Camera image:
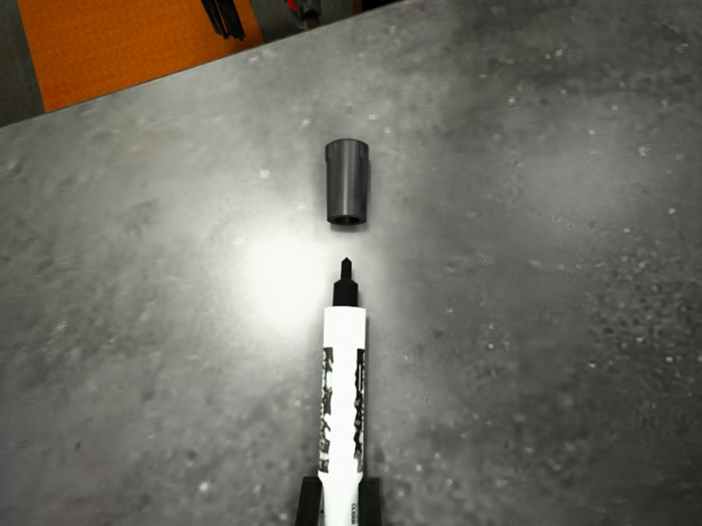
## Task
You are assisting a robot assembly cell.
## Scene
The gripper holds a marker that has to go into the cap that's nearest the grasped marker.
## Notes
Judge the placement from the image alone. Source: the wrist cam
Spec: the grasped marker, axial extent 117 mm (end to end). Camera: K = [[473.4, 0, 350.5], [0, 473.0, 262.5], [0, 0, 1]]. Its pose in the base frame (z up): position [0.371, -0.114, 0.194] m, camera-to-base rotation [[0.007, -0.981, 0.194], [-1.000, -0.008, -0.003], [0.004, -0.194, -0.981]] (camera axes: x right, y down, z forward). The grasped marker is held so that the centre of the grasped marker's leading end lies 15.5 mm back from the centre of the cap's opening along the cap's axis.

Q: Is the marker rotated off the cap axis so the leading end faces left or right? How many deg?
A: 1° right
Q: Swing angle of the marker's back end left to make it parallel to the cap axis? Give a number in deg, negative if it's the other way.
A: -1
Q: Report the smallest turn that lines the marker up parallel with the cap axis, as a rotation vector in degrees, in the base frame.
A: [0, -3, 1]
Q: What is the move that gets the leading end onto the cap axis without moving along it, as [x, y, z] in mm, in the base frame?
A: [0.0, 0.1, -1.6]
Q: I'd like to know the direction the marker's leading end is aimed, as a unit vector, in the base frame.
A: [1.00, -0.02, -0.04]
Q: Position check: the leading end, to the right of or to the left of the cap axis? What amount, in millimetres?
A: 0.1 mm right
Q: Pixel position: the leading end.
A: (346, 256)
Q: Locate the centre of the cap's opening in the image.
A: (346, 220)
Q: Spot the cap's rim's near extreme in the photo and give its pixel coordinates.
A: (346, 216)
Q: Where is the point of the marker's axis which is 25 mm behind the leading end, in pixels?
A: (344, 319)
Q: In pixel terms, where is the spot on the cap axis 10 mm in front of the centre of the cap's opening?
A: (346, 244)
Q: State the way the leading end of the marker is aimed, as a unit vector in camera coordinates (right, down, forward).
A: [0.03, -0.97, 0.24]
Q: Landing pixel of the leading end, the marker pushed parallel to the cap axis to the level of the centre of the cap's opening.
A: (347, 219)
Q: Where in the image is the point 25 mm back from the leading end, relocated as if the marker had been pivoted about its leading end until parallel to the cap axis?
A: (346, 320)
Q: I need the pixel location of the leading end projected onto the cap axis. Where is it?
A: (346, 257)
